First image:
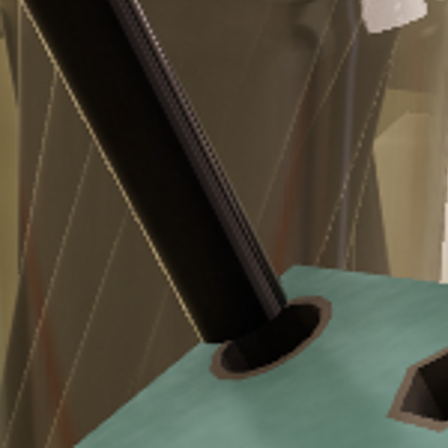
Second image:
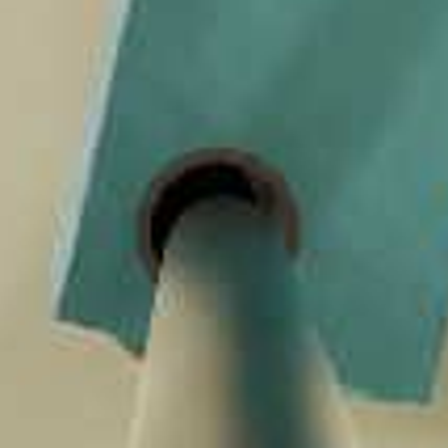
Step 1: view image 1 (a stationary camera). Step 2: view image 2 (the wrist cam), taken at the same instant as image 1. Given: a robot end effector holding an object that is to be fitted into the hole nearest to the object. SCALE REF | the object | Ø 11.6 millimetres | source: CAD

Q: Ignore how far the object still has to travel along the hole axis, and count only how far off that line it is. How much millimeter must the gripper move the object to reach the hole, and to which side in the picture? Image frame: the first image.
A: 2 mm to the right
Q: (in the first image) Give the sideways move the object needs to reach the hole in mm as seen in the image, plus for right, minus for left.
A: +2 mm
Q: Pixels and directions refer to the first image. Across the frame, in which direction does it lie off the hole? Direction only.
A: left
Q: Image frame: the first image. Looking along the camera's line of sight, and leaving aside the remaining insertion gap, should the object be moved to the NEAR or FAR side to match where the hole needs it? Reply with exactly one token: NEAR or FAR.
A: NEAR
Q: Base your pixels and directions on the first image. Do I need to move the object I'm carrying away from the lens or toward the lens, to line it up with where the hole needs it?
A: I need to move it toward the lens.
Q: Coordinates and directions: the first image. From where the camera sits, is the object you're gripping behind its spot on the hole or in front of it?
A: Behind
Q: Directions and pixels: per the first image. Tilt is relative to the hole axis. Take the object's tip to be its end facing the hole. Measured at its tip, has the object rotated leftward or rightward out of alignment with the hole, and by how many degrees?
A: Leftward, 3.0°
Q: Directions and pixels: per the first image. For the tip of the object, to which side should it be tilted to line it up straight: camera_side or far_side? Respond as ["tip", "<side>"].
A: ["tip", "far_side"]
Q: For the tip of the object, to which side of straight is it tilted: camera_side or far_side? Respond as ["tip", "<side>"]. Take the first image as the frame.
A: ["tip", "camera_side"]
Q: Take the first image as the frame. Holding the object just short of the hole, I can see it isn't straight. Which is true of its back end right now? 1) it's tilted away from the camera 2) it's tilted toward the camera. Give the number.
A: 1
